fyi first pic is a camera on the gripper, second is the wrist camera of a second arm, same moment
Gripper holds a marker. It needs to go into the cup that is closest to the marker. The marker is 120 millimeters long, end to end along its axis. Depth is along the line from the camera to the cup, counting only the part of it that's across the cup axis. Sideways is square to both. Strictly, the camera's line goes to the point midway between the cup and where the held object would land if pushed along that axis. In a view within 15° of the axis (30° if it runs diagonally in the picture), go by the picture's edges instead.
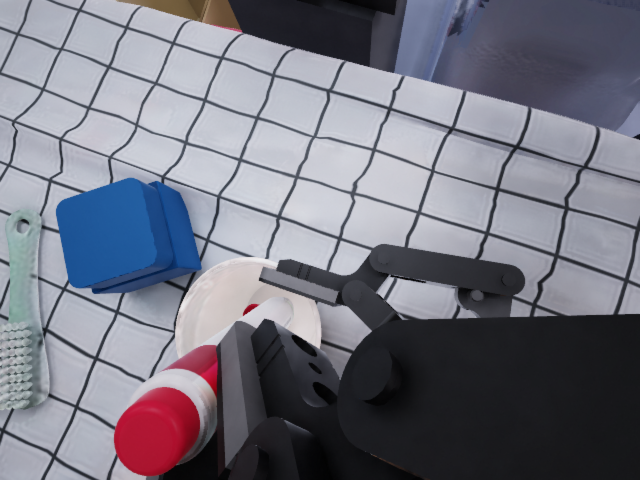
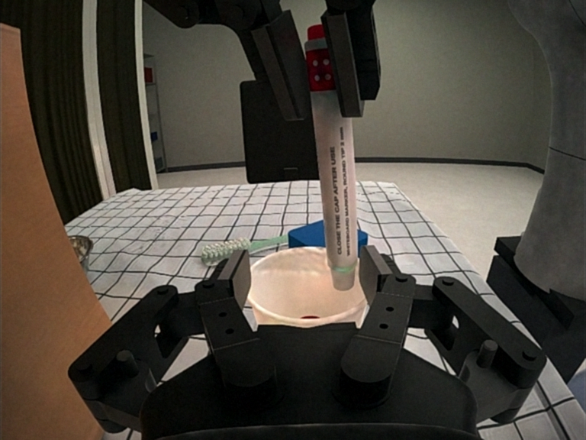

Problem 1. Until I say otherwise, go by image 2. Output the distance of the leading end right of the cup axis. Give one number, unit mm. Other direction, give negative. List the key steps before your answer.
Leading end at (343, 284), cup at (308, 277)
Gap along the axis ≈ 4.7 mm
Pushed straight in, it lands at (342, 291)
Its miss has a component of 34.3 px right
Scale that way ≈ 1.84 px/mm
Offset = 34.3 / 1.84 = 18.6 mm
So: 18.6
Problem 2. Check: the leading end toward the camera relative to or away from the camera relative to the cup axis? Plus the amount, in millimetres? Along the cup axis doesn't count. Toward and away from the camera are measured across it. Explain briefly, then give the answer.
Image 2: leading end at (343, 284), cup at (308, 277)
Image 1: leading end at (282, 308), cup at (246, 331)
Let g be the gap along the axis, d the offset away from image 2's camera, and s the offset to the right in image 2
s ≈ 18.7 mm
In image 2 it looks -4.1 mm out along the axis: 0.83 g + 0.56 d - 0.04 s = -4.1
In image 1 it looks -3.3 mm across the axis (down is positive): -0.73 d - 0.68 s = -3.3
Solving: g = 4.7 mm, d = -12.9 mm
So: Toward, 12.9 mm
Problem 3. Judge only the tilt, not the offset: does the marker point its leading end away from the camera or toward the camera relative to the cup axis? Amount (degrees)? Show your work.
If it were straight, the marker would be seen about 54° from end-on
It's seen about 50° from end-on
Its rear end leans 54 - 50 = 4° toward the camera, so its leading end points away from the camera
So: Away, 4°
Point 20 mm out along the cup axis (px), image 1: (232, 337)
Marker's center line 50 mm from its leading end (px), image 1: (258, 332)
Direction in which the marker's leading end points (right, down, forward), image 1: [0.06, 0.03, 1.00]
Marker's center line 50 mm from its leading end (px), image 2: (338, 193)
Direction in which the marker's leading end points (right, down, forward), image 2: [0.13, 0.89, 0.44]
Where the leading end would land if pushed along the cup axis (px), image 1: (284, 307)
